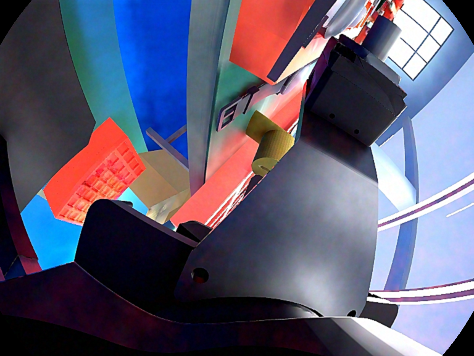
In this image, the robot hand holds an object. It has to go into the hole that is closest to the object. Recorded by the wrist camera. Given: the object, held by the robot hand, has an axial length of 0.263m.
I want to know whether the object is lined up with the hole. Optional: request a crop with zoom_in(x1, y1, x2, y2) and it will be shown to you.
zoom_in(200, 110, 300, 210)
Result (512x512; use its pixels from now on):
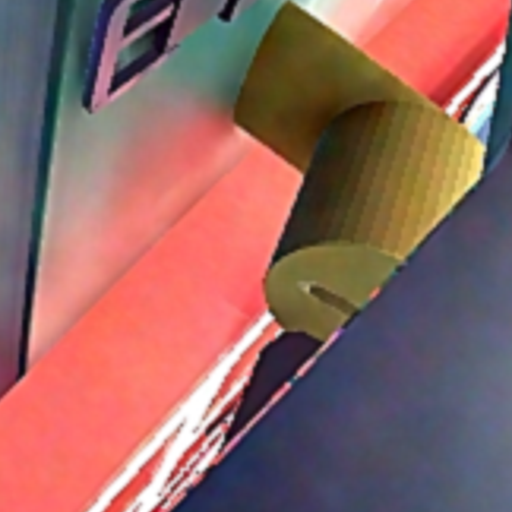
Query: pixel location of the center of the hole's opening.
(361, 315)
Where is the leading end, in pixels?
(324, 346)
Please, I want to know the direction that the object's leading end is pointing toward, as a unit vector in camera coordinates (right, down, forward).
[0.33, -0.79, 0.52]
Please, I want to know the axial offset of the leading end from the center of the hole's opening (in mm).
7.9
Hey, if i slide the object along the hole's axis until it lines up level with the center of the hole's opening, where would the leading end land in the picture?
(336, 310)
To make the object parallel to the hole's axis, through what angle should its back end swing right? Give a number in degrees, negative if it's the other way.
-1
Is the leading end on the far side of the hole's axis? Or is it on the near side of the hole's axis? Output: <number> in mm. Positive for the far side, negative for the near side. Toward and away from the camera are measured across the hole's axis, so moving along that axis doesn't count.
1.0
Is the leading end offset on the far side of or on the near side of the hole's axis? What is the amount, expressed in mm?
1.0 mm to the far side
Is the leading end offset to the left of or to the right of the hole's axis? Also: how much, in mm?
4.4 mm left
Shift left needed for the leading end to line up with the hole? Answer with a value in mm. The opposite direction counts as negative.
-4.4
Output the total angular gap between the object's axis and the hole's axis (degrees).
1
